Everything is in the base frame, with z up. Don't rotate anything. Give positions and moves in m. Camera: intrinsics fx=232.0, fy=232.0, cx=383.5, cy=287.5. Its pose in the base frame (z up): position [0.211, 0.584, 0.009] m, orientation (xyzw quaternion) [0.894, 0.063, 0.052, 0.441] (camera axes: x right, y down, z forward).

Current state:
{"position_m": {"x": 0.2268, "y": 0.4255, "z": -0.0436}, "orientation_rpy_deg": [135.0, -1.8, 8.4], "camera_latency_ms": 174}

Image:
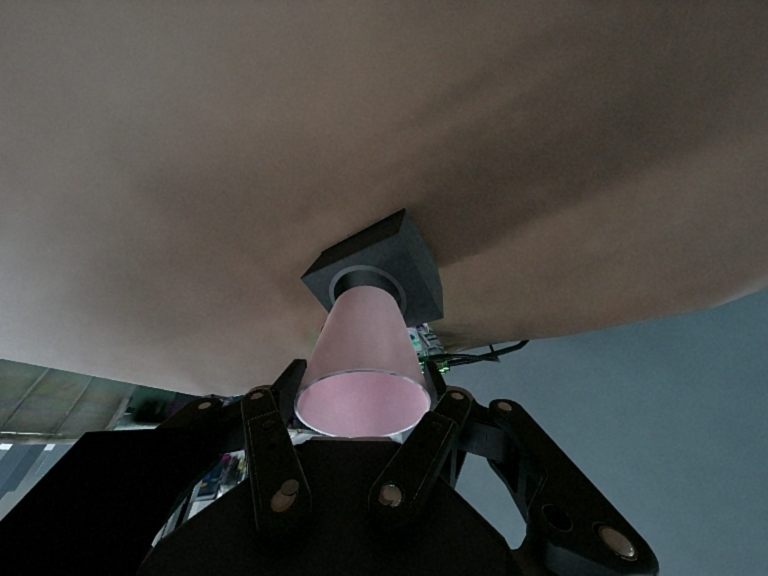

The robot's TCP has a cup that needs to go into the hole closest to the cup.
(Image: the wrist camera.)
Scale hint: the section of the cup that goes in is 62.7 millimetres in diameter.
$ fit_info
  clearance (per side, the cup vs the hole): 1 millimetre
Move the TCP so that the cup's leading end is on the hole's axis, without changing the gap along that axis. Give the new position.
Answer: {"x": 0.2236, "y": 0.4213, "z": -0.0433}
